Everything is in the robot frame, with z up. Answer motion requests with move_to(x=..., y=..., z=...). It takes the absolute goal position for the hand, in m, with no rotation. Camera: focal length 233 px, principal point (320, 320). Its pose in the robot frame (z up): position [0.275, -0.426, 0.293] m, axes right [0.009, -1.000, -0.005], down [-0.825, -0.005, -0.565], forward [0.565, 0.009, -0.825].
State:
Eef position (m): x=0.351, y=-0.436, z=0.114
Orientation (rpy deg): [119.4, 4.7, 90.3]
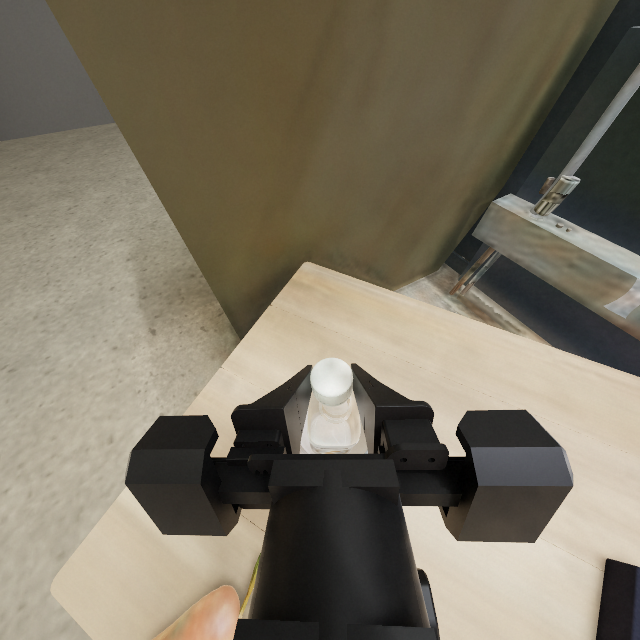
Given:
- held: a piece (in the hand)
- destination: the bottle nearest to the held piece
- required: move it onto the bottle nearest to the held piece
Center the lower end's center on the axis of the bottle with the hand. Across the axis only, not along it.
move_to(x=0.344, y=-0.440, z=0.114)

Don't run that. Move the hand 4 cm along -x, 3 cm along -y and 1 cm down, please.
move_to(x=0.311, y=-0.466, z=0.104)
